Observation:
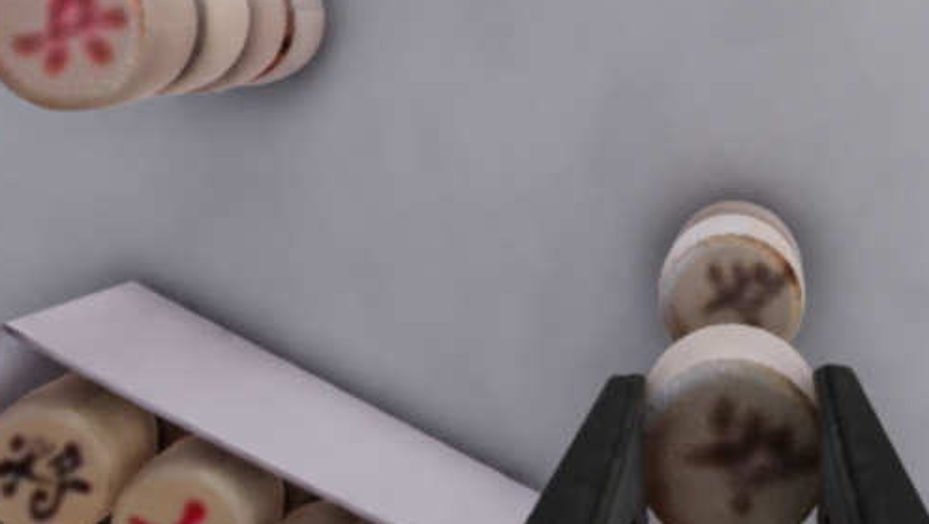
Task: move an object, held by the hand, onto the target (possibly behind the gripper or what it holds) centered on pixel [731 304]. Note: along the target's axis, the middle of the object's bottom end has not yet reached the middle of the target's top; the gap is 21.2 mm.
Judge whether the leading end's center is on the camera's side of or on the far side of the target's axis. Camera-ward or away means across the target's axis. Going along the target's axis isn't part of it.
far side
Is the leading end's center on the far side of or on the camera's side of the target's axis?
far side
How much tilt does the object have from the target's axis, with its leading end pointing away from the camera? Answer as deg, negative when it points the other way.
3
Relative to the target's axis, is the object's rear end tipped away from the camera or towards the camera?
towards
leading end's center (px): (731, 410)
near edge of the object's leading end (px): (732, 319)
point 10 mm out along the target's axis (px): (731, 336)
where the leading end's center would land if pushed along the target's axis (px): (732, 329)
